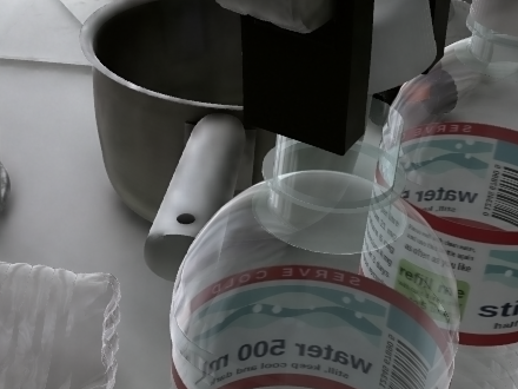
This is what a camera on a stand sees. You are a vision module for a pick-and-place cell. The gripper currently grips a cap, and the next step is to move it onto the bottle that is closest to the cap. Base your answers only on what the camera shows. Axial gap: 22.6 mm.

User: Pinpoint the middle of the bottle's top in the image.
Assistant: x=334, y=168
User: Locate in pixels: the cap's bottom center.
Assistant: x=360, y=63
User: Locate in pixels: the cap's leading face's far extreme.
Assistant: x=363, y=32
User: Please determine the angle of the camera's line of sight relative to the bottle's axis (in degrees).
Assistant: 61°
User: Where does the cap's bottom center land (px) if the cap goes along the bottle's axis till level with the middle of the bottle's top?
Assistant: x=345, y=170
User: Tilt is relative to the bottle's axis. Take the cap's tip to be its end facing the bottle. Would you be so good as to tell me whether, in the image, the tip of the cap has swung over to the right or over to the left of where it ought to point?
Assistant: It has swung 17° over to the right.
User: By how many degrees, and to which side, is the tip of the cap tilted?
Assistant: 17° to the right
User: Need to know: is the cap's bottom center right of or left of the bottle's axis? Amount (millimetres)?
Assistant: right, 2.1 mm
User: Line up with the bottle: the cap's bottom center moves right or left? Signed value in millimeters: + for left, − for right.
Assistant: 2.1
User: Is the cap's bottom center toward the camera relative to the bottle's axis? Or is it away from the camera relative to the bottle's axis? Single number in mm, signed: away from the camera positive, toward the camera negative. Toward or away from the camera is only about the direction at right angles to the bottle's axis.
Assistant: -0.1
